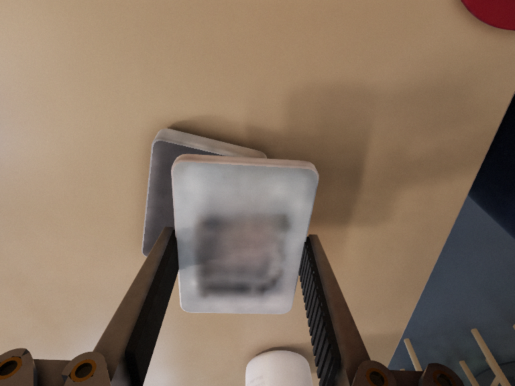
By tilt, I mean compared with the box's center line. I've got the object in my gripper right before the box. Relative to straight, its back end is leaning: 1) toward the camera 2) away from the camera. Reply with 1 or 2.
1
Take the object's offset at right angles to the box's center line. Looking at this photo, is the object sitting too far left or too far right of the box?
It's sitting too far right.
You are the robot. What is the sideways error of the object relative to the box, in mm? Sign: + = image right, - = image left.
+24.0 mm
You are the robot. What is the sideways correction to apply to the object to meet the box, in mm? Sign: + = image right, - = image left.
-24.0 mm
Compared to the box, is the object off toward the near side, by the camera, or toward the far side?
Toward the near side, 7.4 mm.
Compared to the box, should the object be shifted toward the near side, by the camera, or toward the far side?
Toward the far side, 7.4 mm.
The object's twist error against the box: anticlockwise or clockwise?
The twist error is anticlockwise.
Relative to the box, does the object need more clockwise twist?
Yes.
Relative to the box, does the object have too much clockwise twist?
No.
